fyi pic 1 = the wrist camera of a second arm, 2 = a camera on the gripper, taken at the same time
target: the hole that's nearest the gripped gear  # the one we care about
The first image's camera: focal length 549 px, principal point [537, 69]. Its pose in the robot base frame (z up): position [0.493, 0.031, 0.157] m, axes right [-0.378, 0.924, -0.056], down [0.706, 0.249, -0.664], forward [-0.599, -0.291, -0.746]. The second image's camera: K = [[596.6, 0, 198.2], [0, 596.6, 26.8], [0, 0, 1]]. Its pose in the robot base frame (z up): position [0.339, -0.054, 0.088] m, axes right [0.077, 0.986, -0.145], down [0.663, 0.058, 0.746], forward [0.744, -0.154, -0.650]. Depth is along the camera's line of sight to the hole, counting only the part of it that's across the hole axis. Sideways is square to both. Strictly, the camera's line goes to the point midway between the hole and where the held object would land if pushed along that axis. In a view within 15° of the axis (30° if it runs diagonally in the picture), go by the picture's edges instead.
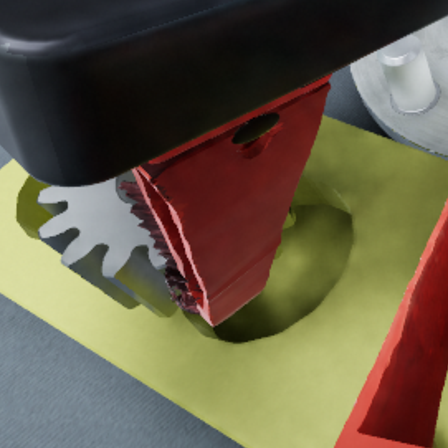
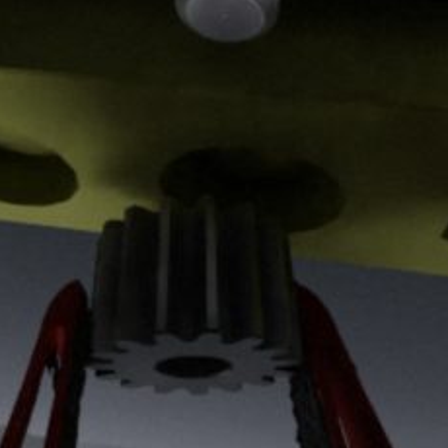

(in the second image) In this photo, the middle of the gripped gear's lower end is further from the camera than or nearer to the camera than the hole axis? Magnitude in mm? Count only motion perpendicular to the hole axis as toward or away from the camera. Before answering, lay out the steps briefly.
The second image: leading end at [193, 240], hole at [250, 195]
The first image: leading end at [203, 225], hole at [268, 251]
Let g be the gap along the axis, d the offset away from the second image's camera, and s the offset to the right in the second image
s ≈ -11.5 mm
In the second image it looks 11.4 mm out along the axis: 0.9 g + 0.43 d + 0.02 s = 11.4
In the first image it looks 5.8 mm across the axis (down is positive): 0.99 d - 0.17 s = 5.8
Solving: g = 11.1 mm, d = 3.9 mm
Answer: Further, 3.9 mm
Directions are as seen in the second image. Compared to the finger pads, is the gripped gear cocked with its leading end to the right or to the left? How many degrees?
0 degrees
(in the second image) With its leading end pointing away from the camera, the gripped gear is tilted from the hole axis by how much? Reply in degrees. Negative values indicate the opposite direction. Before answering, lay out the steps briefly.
Leading end at [193, 240]
20 mm back along its center line: [193, 336]
If it were straight, that would be at [178, 337]
The difference has a component of 1.5 px nearer to the camera
At about 1.29 px/mm, that's 1.5 / 1.29 = 1.2 mm
Its tail end leans asin(1.2 / 20) = 3° that way, so its leading end points further from the camera
Answer: +3
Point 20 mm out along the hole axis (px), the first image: [231, 214]
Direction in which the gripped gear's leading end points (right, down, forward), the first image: [-0.10, 0.65, 0.76]
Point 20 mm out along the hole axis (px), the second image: [241, 284]
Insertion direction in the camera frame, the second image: [0.15, -0.75, 0.65]
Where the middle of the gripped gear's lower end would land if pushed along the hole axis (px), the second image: [200, 195]
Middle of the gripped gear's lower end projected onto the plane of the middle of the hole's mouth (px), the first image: [225, 245]
